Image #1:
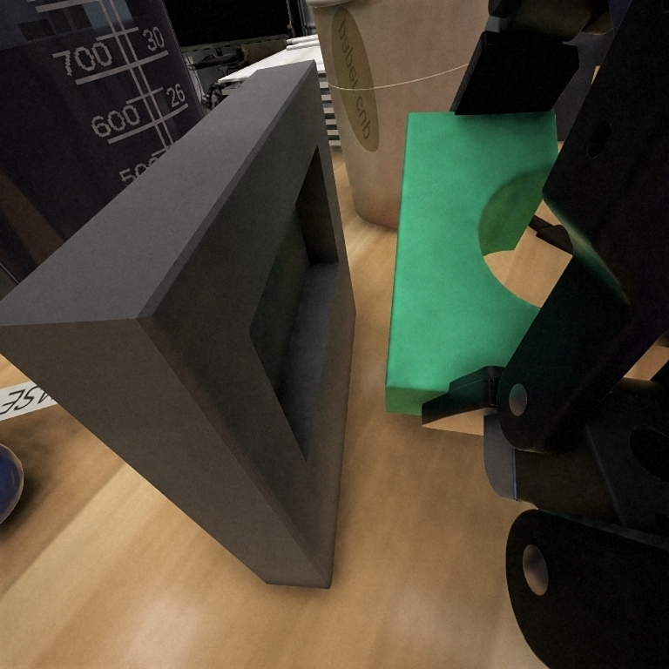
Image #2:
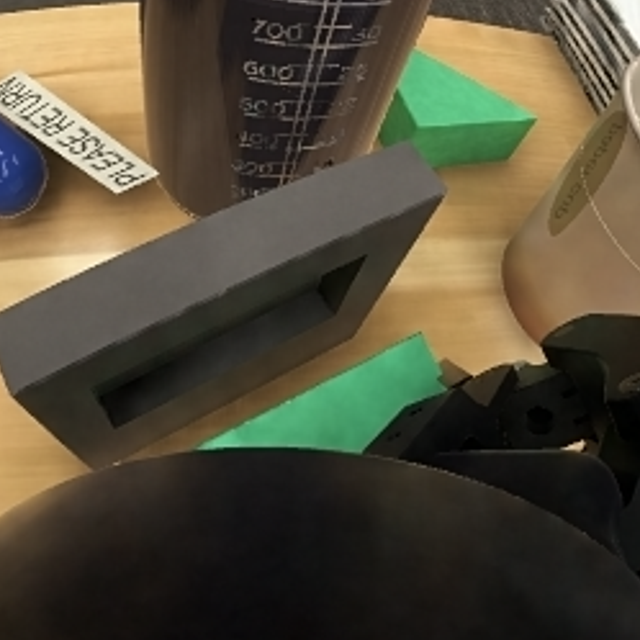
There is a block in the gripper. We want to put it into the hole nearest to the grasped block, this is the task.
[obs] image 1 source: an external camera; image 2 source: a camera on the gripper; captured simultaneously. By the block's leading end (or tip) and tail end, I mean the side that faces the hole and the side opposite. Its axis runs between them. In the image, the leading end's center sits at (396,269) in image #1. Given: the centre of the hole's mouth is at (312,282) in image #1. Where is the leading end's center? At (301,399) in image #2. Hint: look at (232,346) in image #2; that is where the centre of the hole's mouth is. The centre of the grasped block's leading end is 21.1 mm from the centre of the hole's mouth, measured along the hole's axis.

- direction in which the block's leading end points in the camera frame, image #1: [-0.98, -0.07, 0.17]
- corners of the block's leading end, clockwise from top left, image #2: (165,460), (420,330), (418,344), (211,450)
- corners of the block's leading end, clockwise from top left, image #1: (407,110), (402,202), (386,412), (384,385)
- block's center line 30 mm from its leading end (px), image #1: (512,274)
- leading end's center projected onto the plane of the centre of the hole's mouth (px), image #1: (321,274)
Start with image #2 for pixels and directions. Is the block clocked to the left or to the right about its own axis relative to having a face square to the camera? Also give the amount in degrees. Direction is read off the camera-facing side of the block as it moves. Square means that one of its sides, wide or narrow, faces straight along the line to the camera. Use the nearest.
left, 9.5°
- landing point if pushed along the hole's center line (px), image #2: (263,337)
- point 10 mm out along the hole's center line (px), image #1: (351,279)
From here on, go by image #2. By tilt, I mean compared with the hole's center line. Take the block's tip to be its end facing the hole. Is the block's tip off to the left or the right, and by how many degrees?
The right, 5.2°
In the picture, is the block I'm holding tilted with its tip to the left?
No
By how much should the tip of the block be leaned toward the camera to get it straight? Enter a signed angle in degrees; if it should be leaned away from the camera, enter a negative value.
-4.1°
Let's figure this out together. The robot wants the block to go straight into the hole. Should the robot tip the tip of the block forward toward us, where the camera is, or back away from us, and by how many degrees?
Back away from us, 4.1 degrees.
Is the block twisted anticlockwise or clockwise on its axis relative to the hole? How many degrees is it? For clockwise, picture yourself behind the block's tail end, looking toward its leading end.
anticlockwise, 25.0°
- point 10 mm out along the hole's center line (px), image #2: (250,377)
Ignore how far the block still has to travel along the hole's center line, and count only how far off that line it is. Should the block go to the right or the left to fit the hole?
It should go to the left.
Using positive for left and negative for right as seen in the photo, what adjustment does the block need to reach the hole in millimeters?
+9 mm
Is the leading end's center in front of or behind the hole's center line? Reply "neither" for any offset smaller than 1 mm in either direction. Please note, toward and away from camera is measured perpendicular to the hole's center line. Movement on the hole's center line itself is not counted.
behind
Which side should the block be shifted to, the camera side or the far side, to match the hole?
The camera side, 8 mm.
